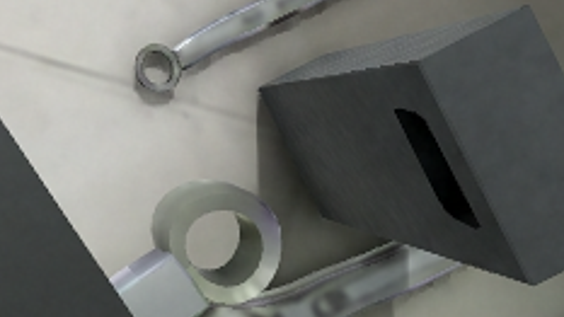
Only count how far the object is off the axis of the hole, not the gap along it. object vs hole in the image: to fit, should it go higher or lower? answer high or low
low

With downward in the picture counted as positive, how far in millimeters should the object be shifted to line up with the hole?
+7.5 mm

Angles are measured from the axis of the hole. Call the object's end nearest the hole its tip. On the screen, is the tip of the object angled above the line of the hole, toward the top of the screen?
Yes

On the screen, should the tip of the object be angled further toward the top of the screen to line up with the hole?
No
